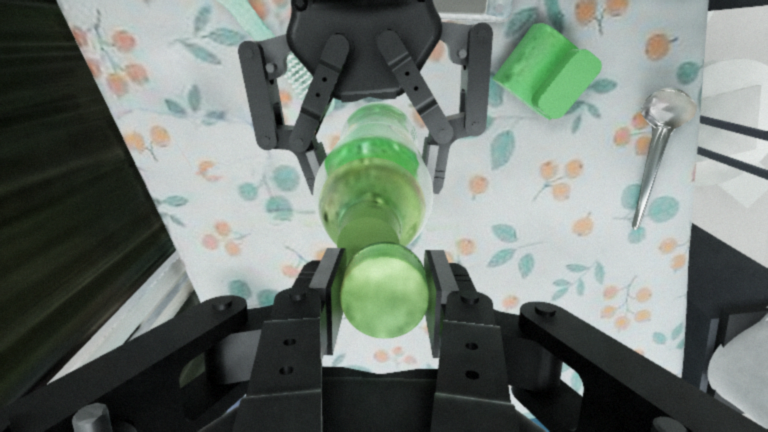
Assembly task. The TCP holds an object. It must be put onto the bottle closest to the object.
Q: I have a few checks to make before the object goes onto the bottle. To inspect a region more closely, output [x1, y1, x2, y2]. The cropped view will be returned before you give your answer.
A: [310, 180, 490, 360]
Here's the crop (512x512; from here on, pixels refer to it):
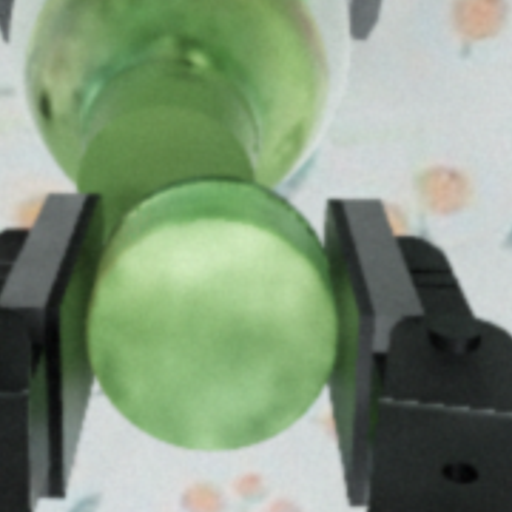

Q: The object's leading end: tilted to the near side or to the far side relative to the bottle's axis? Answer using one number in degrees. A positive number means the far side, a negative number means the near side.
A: 10

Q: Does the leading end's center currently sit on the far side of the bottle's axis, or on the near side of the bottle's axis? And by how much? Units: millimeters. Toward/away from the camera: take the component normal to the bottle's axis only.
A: 5.5 mm to the far side

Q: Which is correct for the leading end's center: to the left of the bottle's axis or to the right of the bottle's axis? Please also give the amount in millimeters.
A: 7.3 mm right

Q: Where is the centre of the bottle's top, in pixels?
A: [166, 188]

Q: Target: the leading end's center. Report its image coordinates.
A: [213, 286]

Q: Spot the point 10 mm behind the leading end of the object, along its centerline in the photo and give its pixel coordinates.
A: [212, 316]

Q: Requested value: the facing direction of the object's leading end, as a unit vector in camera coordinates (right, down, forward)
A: [0.01, -0.21, 0.98]

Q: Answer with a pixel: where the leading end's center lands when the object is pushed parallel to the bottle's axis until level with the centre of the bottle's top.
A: [215, 226]
